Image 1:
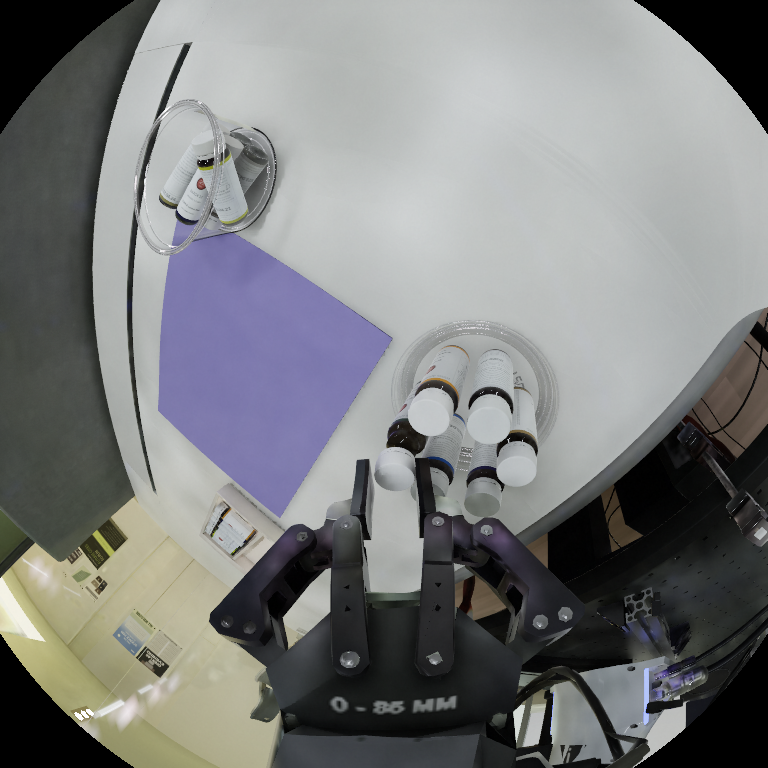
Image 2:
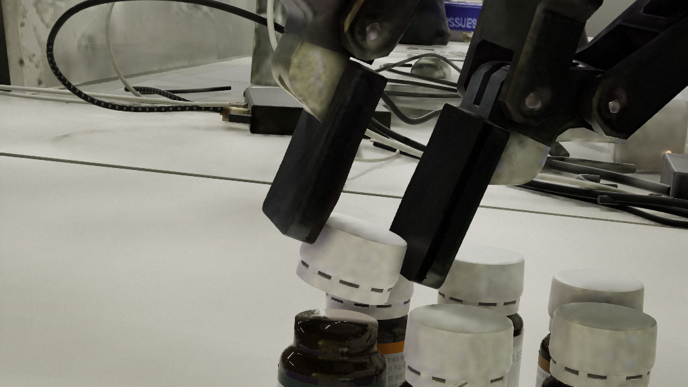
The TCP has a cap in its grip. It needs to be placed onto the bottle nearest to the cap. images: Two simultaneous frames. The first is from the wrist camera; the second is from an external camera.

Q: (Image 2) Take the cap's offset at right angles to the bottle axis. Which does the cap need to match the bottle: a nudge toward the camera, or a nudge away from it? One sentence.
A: It needs a nudge away from the camera.
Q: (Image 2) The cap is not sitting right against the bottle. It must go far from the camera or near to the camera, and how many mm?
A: Far from the camera, by 2.3 mm.
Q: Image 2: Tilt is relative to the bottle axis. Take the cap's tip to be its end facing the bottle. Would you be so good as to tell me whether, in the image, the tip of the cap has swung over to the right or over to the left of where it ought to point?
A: It has swung 14° over to the left.
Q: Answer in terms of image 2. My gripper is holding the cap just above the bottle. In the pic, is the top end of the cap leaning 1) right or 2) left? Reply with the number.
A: 1
